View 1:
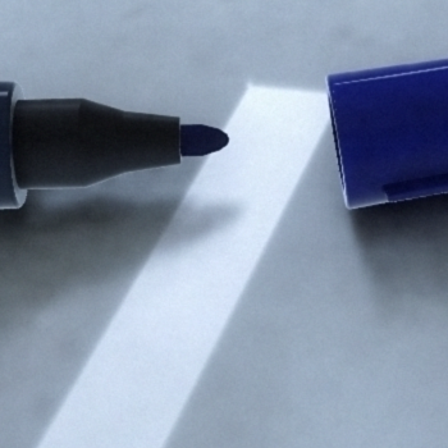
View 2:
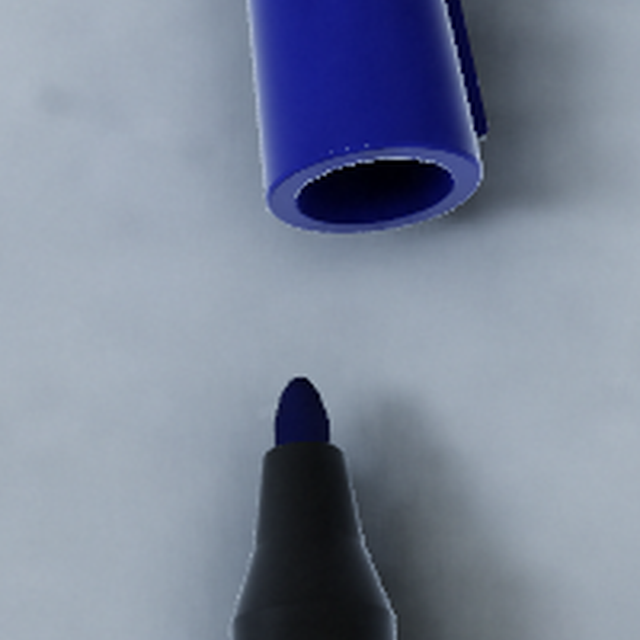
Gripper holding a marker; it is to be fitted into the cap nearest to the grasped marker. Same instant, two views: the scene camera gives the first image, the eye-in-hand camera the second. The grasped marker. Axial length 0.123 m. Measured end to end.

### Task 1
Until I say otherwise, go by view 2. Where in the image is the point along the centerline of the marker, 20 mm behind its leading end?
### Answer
[311, 610]

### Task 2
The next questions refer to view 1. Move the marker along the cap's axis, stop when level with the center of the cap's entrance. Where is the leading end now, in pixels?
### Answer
[331, 122]

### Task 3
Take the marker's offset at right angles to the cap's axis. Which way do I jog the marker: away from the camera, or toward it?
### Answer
toward

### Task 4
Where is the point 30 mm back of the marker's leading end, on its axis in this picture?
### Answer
[21, 144]

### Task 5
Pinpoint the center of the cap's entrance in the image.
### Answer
[336, 142]

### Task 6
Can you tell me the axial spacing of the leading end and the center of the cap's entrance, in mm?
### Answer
14.6 mm

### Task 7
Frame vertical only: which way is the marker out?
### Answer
Toward the top

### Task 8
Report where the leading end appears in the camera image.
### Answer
[229, 139]

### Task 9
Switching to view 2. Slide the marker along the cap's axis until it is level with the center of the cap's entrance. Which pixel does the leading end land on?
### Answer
[278, 216]

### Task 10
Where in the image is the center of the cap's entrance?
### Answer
[375, 192]

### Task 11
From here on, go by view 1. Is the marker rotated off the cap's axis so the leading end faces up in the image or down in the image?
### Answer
Down

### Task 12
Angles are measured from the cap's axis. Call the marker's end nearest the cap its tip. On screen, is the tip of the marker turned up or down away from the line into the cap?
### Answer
down

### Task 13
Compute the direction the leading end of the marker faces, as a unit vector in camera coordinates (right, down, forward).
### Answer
[1.00, -0.02, -0.07]

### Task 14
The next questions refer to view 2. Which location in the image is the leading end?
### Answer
[299, 377]

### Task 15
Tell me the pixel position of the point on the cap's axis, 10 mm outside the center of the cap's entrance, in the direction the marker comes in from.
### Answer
[391, 303]

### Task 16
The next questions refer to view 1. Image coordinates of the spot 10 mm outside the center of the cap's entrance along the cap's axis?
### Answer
[263, 153]

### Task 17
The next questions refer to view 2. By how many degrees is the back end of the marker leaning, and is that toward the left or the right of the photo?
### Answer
3°, toward the left.

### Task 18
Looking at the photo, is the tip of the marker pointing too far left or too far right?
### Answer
It's pointing too far right.
